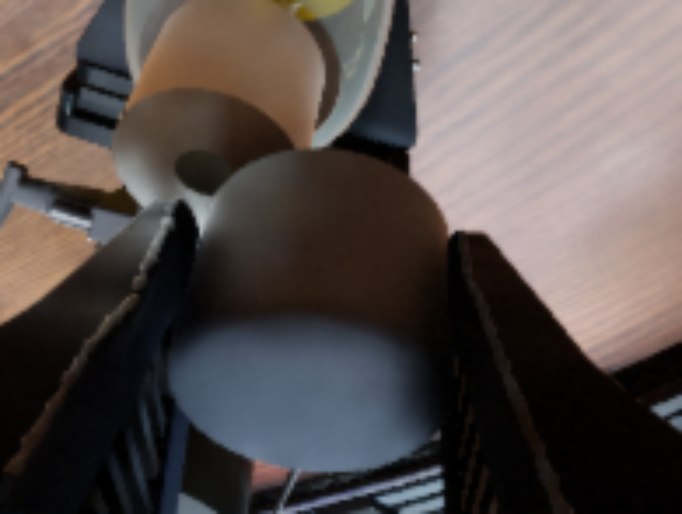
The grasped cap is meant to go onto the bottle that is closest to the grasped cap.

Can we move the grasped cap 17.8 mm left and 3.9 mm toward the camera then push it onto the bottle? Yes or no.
No. Swing the grasped cap's rear end 4° away from the camera, pivoting on its leading end. Then make that move, and slide it straight on.
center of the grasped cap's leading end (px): (326, 246)
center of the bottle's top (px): (204, 172)
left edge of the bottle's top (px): (109, 147)
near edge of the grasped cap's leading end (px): (353, 151)
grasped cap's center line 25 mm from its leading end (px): (309, 395)
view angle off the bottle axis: 43°
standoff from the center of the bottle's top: 4.4 mm
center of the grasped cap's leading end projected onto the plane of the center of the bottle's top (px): (329, 223)
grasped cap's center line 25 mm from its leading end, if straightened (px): (307, 403)
